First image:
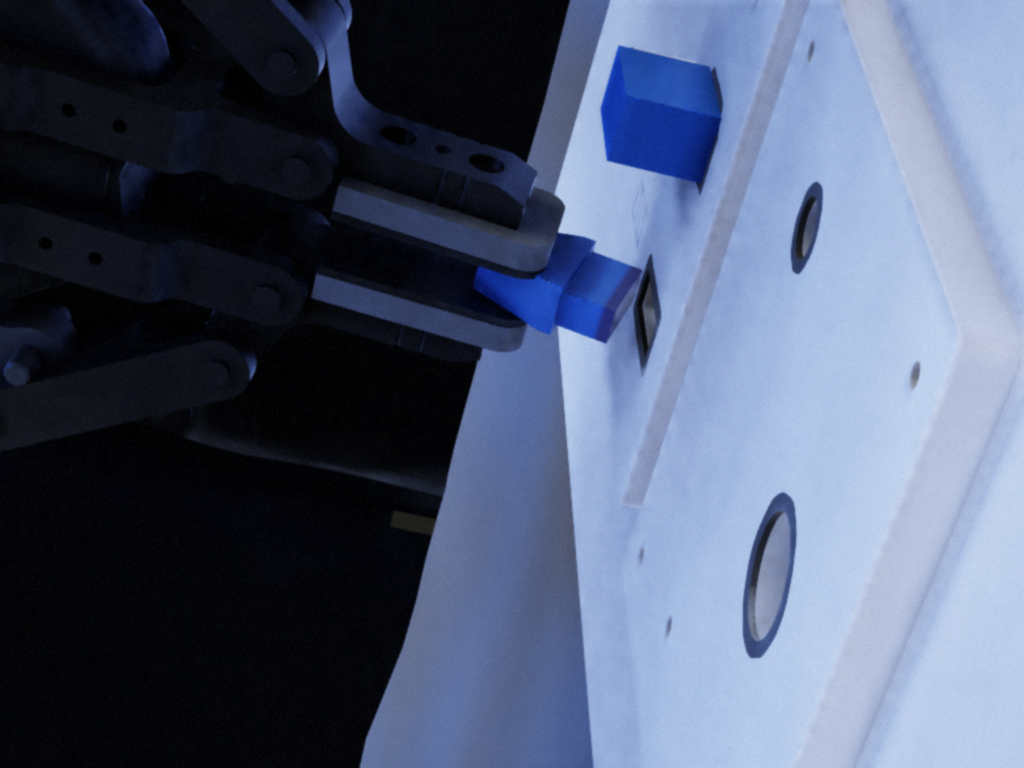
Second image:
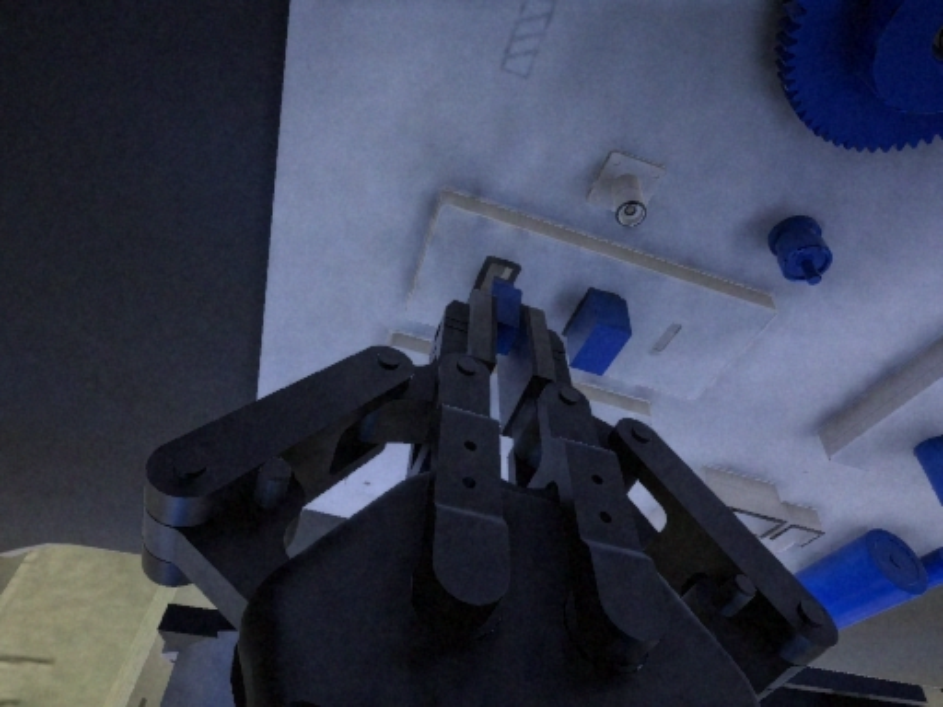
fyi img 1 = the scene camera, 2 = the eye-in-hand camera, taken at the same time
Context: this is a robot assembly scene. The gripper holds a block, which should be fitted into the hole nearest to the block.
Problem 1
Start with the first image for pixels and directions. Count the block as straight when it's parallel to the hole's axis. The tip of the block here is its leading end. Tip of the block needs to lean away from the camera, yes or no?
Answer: Yes
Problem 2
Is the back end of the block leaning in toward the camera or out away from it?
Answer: away
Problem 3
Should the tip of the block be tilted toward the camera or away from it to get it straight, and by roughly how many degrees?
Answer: Away from the camera, 17°
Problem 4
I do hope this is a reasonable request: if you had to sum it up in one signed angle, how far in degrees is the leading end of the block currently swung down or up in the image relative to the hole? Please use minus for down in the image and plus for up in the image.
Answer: -8°
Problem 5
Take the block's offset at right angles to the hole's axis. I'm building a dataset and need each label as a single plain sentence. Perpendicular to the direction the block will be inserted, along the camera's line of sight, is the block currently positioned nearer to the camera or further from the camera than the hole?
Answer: It is positioned nearer to the camera.
